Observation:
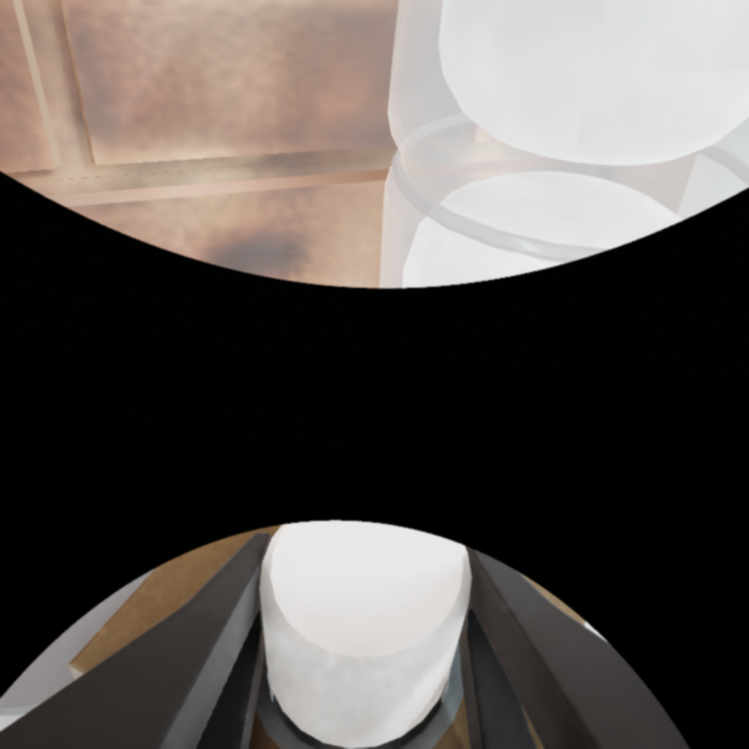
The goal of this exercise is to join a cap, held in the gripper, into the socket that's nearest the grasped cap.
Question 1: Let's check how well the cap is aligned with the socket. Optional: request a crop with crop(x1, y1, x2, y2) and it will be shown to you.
crop(180, 379, 550, 749)
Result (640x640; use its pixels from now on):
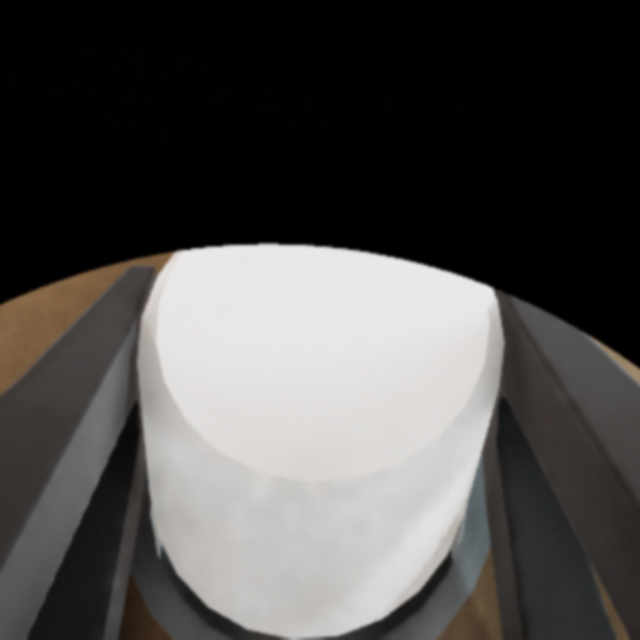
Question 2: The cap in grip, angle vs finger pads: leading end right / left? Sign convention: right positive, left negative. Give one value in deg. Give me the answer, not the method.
0
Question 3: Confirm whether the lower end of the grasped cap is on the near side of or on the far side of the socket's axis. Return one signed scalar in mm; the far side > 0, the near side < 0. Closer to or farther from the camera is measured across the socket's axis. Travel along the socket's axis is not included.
0
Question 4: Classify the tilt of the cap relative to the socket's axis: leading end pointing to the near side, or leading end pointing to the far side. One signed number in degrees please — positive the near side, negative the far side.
-4
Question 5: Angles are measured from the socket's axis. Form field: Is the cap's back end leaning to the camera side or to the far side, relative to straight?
The back end leans 4° to the camera side.
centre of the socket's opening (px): [311, 481]
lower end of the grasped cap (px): [311, 460]
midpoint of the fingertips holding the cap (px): [319, 310]
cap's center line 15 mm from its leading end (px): [317, 391]
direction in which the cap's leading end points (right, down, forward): [-0.05, 0.75, 0.66]
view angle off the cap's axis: 26°
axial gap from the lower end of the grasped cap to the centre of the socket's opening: 5 mm
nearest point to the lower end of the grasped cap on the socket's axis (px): [312, 458]
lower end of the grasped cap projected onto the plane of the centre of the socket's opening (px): [310, 483]
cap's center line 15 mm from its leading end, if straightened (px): [316, 382]
